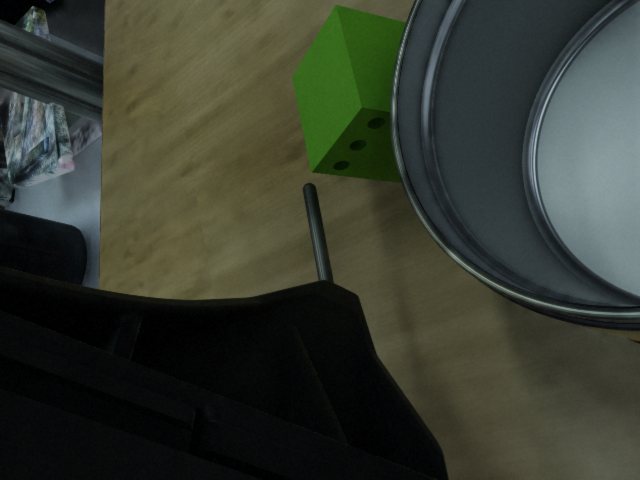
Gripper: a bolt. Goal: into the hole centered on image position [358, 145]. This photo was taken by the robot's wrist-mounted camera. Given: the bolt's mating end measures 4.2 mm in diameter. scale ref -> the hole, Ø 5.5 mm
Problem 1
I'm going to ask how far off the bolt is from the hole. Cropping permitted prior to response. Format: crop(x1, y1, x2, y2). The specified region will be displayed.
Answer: crop(210, 100, 430, 320)
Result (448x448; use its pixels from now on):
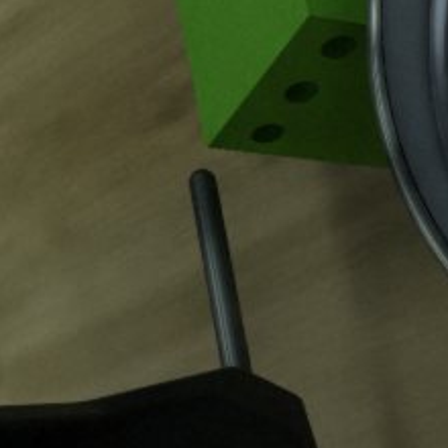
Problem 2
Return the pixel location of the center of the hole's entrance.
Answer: [301, 92]
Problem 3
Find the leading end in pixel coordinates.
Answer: [201, 174]
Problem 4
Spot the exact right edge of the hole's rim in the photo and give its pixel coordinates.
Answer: [319, 88]
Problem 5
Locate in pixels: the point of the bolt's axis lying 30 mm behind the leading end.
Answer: [233, 352]
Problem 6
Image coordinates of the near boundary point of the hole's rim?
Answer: [300, 82]
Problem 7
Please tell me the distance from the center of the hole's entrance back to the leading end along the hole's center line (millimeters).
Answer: 10.7 mm
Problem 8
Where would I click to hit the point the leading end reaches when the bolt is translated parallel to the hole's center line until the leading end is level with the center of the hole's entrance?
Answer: [189, 116]
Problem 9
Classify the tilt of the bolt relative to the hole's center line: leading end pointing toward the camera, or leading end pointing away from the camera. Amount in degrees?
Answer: toward, 0.5°
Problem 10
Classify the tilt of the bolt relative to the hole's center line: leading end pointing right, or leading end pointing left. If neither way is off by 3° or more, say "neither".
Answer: neither
